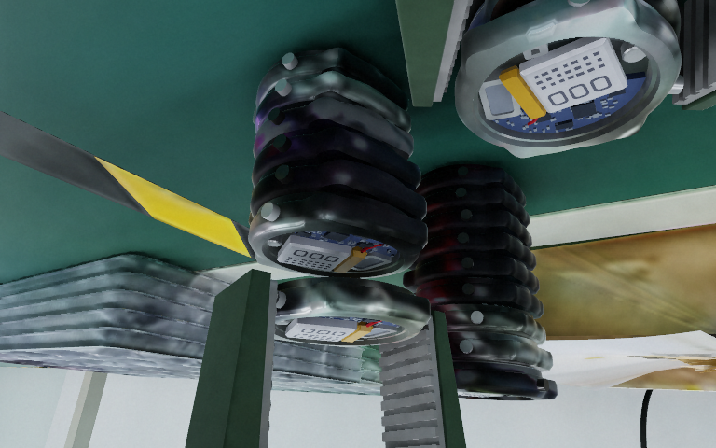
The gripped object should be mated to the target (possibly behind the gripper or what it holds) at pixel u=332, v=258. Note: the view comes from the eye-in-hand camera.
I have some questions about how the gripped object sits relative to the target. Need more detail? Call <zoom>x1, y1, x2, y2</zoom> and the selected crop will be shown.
<zoom>110, 40, 480, 410</zoom>
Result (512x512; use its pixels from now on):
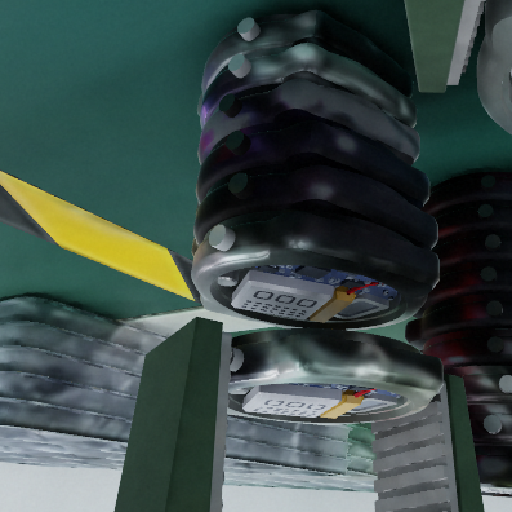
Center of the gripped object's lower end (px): (320, 358)
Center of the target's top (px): (307, 301)
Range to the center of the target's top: 12.4 cm
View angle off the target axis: 72.1 degrees
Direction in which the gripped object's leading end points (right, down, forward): [0.02, -0.91, 0.42]
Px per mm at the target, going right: 5.2
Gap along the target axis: 8.2 mm
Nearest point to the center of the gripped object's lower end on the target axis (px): (303, 343)
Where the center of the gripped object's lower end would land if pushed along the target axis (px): (323, 319)

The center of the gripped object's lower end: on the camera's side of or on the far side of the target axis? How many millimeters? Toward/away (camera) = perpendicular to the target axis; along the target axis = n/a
Far side, 10.9 mm

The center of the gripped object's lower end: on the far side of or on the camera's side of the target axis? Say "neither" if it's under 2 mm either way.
Far side

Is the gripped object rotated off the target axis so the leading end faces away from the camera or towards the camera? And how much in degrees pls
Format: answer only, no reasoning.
Away, 2.5 degrees
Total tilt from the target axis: 3.7 degrees
